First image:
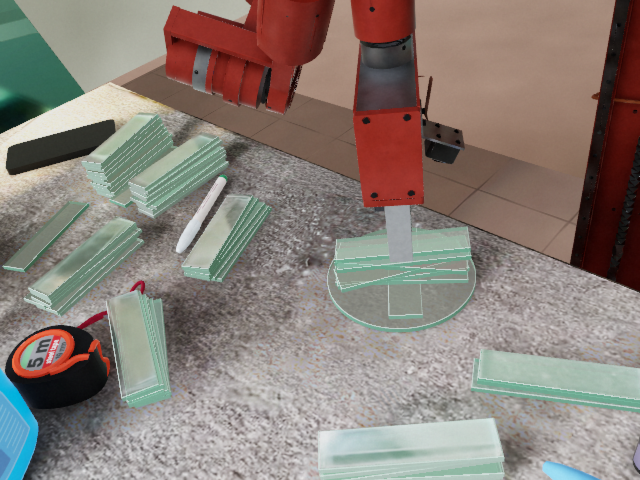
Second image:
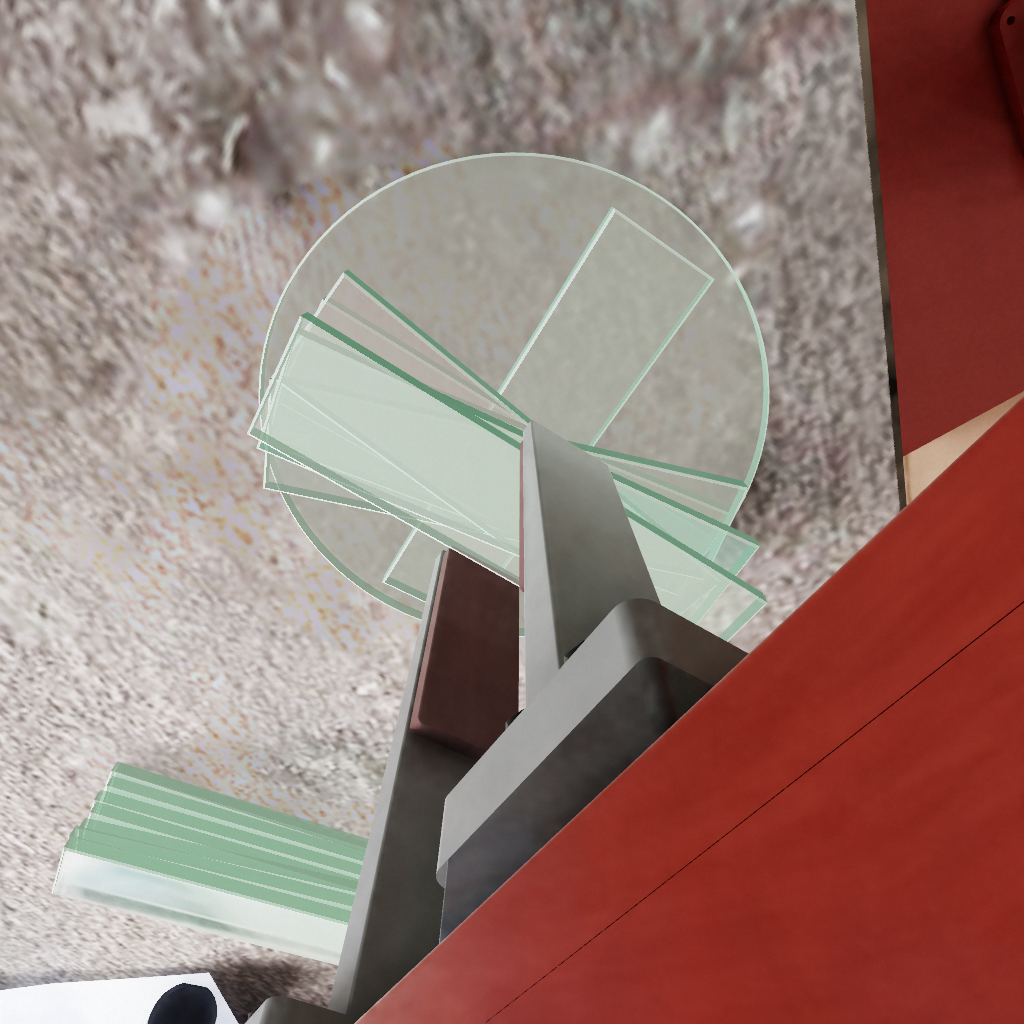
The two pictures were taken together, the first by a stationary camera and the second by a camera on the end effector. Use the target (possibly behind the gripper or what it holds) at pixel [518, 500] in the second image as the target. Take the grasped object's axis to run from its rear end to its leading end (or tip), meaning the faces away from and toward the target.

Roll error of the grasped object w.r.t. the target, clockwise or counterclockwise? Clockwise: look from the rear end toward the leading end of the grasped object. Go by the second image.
Clockwise
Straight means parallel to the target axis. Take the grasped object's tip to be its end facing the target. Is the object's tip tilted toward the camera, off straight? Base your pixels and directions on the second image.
No.
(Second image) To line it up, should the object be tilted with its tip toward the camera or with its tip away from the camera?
Tilt it 2° with its tip toward the camera.
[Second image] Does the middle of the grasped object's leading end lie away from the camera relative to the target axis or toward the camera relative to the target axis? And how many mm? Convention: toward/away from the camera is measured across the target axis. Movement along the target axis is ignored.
Away, 0.1 mm
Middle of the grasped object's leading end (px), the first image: [401, 246]
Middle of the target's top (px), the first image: [401, 251]
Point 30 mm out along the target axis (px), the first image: [400, 226]
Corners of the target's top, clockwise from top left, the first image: [335, 248], [465, 234], [471, 255], [336, 270]
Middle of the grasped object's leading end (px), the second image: [518, 513]
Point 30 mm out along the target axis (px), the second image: [520, 570]
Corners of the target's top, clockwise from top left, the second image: [291, 330], [762, 546], [694, 631], [253, 449]
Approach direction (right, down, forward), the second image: [0.00, -0.48, 0.88]
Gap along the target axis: 6.3 mm
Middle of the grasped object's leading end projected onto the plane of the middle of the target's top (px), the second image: [518, 500]
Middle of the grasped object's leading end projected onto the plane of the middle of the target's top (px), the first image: [401, 252]
